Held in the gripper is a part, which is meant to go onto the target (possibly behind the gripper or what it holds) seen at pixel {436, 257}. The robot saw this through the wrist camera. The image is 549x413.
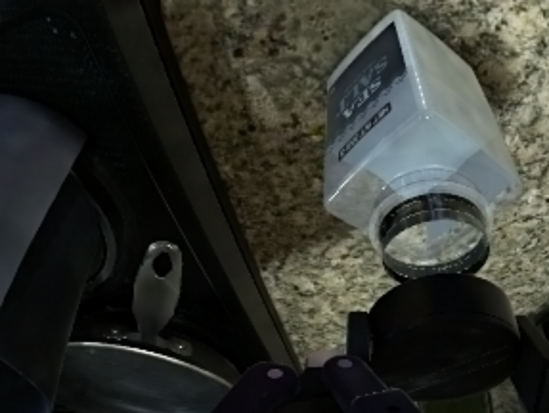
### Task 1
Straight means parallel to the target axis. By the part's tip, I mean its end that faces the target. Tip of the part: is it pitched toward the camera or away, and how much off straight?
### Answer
Away, 7°

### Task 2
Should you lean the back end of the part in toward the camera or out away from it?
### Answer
away

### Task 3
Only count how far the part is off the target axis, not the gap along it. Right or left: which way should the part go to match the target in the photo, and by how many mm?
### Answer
Right, 2.8 mm

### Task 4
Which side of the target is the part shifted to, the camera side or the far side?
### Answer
The camera side, 6.1 mm.

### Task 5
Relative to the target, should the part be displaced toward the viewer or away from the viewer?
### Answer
Away from the viewer
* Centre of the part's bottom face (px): [439, 323]
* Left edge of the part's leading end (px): [367, 333]
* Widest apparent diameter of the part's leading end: 147 px
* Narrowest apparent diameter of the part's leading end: 89 px
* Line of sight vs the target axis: 52°
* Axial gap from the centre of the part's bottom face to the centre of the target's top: 35.2 mm
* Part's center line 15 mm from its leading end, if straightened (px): [444, 359]
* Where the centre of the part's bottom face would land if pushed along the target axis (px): [428, 249]
